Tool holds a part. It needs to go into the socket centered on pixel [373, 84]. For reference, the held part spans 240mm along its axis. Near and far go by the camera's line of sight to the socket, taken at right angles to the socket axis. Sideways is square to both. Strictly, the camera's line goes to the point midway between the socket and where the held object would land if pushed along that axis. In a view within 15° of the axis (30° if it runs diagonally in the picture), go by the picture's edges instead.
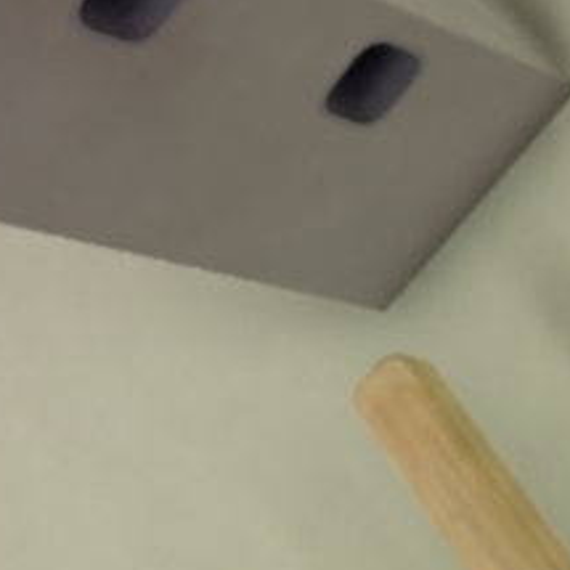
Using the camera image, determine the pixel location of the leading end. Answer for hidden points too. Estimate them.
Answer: (384, 374)
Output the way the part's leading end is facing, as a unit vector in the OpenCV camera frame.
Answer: [-0.51, -0.73, 0.45]
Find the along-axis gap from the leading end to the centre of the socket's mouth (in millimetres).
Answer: 27.5 mm
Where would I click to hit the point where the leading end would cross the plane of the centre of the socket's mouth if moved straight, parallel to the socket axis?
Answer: (248, 178)
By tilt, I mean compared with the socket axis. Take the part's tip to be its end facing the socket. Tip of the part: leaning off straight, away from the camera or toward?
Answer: Toward
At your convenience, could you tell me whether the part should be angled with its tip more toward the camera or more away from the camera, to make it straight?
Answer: Away
